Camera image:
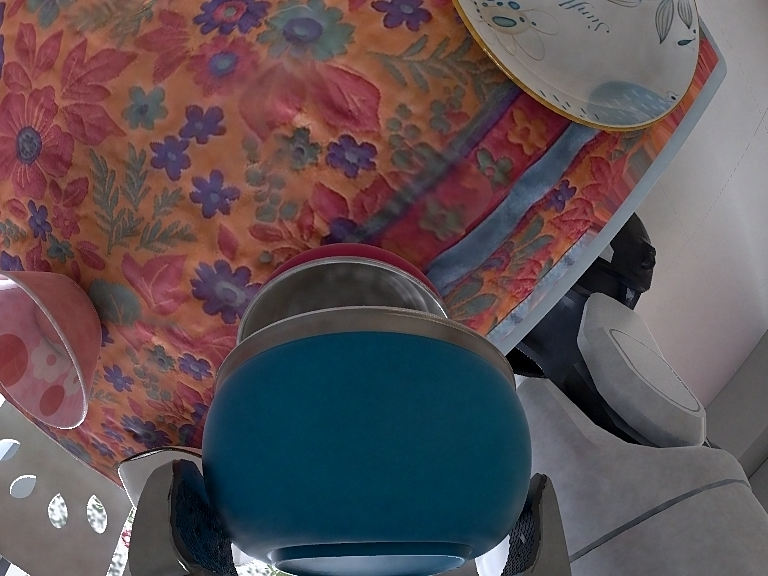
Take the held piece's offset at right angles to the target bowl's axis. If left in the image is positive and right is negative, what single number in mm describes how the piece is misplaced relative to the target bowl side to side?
-9 mm

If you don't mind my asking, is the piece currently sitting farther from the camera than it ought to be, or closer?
closer

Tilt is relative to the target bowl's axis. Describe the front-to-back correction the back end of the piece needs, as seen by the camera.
Leaning toward the camera

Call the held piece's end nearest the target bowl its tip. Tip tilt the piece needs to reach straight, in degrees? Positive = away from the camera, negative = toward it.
+14°
